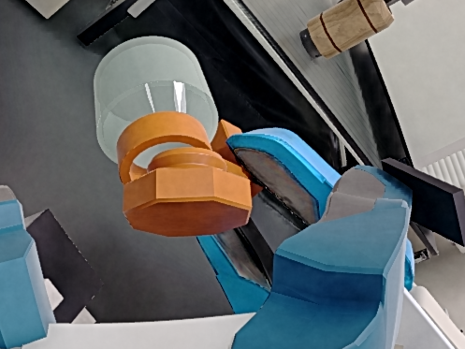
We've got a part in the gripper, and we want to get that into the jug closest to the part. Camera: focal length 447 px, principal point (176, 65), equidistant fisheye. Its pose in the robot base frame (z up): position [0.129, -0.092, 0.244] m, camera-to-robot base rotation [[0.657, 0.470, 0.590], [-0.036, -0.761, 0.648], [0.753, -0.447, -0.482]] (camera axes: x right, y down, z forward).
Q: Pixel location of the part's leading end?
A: (186, 163)
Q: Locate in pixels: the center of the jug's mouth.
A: (167, 169)
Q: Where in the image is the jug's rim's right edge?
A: (204, 160)
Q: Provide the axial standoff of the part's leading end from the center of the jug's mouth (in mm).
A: 10.1
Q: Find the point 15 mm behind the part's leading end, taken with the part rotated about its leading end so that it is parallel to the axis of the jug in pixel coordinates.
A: (195, 193)
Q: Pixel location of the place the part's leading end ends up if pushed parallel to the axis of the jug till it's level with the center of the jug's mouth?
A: (181, 144)
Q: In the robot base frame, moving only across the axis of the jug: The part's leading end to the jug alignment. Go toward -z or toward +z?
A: -z
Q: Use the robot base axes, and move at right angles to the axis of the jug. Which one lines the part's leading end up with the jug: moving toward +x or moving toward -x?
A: +x
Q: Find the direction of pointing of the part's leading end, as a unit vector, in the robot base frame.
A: [-0.03, 1.00, 0.05]
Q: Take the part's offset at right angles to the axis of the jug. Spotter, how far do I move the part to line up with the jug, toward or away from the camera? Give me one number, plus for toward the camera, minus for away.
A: -12.4 mm
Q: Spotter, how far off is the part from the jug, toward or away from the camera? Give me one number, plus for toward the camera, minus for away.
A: +12.4 mm
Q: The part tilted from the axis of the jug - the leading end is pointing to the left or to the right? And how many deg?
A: 12° right
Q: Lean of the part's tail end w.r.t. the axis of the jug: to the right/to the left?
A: left
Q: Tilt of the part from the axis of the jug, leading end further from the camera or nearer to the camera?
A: nearer
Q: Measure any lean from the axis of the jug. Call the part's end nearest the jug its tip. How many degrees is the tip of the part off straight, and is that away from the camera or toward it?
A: 16°, toward the camera
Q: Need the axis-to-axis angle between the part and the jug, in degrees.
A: 20
